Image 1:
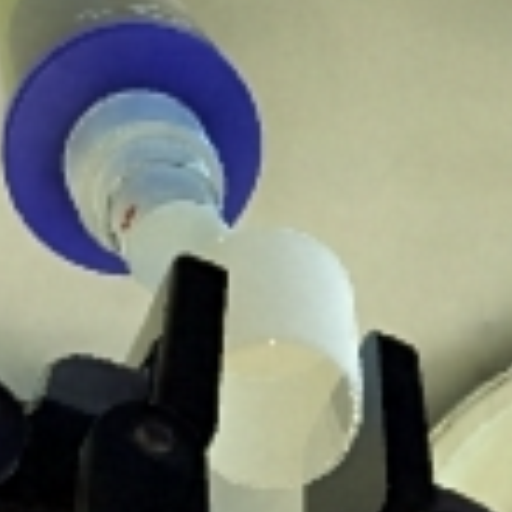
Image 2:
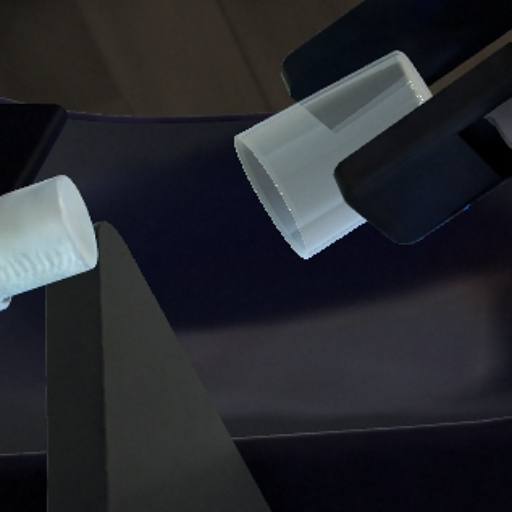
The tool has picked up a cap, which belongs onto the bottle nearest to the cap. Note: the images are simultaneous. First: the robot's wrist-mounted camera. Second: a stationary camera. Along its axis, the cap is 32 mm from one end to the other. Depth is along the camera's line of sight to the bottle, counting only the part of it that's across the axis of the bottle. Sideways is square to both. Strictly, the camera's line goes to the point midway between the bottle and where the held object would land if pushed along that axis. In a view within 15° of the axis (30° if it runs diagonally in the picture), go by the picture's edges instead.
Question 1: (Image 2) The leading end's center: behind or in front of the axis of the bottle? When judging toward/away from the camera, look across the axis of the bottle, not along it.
behind
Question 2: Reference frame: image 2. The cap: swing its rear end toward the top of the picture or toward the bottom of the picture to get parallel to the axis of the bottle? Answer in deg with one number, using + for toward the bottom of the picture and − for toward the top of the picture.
11
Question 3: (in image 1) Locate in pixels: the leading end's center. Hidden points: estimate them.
[265, 306]
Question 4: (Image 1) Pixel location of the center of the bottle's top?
[180, 251]
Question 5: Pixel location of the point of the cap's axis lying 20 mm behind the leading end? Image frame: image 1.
[270, 373]
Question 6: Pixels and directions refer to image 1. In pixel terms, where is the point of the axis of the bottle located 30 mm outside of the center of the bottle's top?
[215, 327]
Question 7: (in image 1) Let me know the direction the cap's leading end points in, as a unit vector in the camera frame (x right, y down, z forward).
[-0.11, -0.19, 0.97]
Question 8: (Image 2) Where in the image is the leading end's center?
[270, 197]
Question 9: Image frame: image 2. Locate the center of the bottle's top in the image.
[80, 220]
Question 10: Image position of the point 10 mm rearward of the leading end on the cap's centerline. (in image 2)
[321, 168]
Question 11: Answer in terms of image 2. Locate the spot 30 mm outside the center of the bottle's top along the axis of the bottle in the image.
[240, 163]
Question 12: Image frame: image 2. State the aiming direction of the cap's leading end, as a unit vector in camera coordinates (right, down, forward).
[-0.83, 0.49, 0.25]
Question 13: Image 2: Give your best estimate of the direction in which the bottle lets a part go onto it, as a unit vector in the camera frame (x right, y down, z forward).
[-0.91, 0.32, 0.27]
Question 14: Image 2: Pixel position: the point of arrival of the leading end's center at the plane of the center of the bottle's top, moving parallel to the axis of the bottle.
[96, 259]
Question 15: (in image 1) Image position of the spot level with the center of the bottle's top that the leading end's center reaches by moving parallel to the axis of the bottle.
[220, 226]
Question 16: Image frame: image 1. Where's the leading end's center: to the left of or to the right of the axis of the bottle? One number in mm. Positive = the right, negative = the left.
8
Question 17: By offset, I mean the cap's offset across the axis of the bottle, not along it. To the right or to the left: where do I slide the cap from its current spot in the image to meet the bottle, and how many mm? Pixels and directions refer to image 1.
To the left, 8 mm
